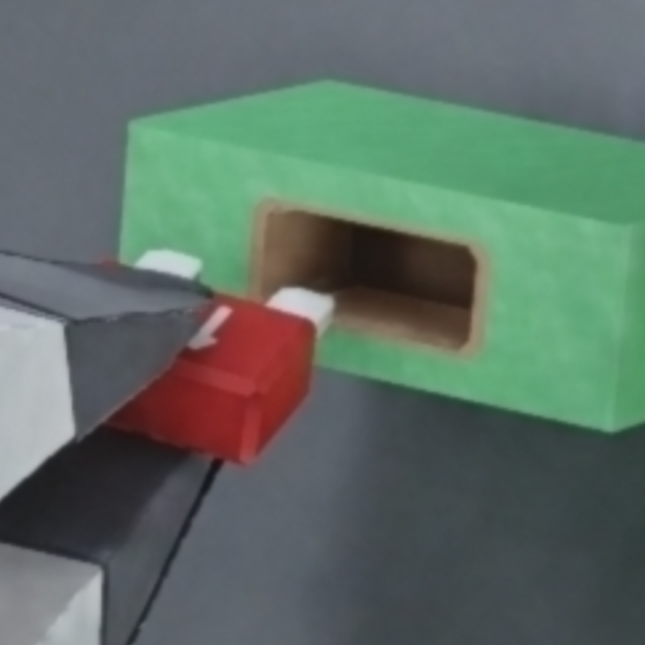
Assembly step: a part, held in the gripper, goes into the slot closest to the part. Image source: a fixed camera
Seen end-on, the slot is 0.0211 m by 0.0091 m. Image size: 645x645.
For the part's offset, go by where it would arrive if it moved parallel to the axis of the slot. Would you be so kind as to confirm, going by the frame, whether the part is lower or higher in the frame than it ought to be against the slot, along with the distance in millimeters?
Higher, 2.7 mm
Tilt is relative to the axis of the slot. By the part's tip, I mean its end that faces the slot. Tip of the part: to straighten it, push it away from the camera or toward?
Toward
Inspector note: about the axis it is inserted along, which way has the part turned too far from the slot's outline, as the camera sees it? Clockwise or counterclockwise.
clockwise
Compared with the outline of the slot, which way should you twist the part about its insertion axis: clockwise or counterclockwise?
Twist it counterclockwise.
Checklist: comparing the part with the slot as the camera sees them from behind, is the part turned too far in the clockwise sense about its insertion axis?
Yes
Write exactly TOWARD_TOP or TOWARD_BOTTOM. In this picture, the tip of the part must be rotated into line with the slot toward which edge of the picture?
TOWARD_BOTTOM
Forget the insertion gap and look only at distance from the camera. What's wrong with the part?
Too far from the camera.
